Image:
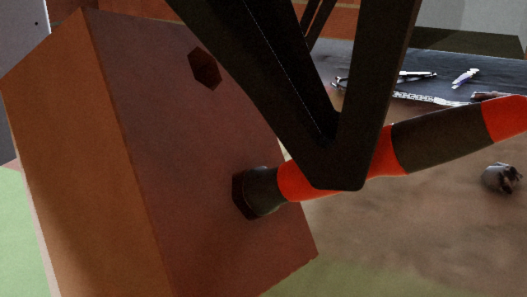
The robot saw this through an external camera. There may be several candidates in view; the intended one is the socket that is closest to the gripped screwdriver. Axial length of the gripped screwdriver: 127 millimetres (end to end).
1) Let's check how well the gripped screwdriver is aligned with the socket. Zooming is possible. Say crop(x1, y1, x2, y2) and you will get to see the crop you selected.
crop(150, 67, 380, 297)
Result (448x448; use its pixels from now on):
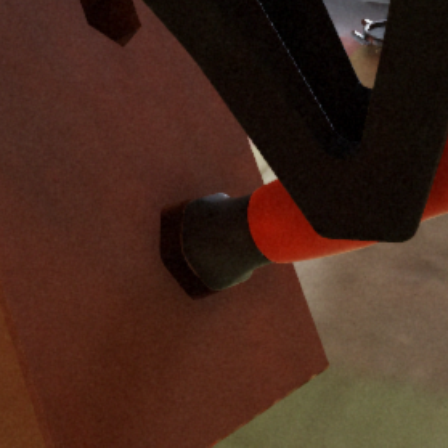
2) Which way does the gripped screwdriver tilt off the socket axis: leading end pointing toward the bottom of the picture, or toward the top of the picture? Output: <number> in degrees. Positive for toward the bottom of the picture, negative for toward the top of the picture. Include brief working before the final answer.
Leading end at (201, 245)
20 mm back along its center line: (296, 217)
If it were straight, that would be at (295, 211)
The difference has a component of 6.0 px toward the bottom of the picture
At about 6.22 px/mm, that's 6.0 / 6.22 = 1.0 mm
Its back end leans asin(1.0 / 20) = 3° that way, so its leading end points toward the top of the picture
So: -3
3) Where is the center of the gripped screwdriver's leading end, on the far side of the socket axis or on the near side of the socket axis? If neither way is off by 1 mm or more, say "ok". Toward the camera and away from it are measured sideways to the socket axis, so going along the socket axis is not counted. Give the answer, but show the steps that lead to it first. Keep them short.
Leading end at (201, 245), socket at (193, 248)
Gap along the axis ≈ 1.7 mm
Pushed straight in, it lands at (194, 248)
Its miss has a component of 0.8 px to the far side
Scale that way ≈ 3.41 px/mm
Offset = 0.8 / 3.41 = 0.2 mm
So: ok
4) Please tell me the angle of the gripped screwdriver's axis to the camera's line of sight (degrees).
53 deg
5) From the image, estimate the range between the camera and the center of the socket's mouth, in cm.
15.5 cm
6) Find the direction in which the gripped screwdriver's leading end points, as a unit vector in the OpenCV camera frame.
[-0.77, 0.28, 0.56]
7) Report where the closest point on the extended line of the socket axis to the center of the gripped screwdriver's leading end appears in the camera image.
(200, 245)
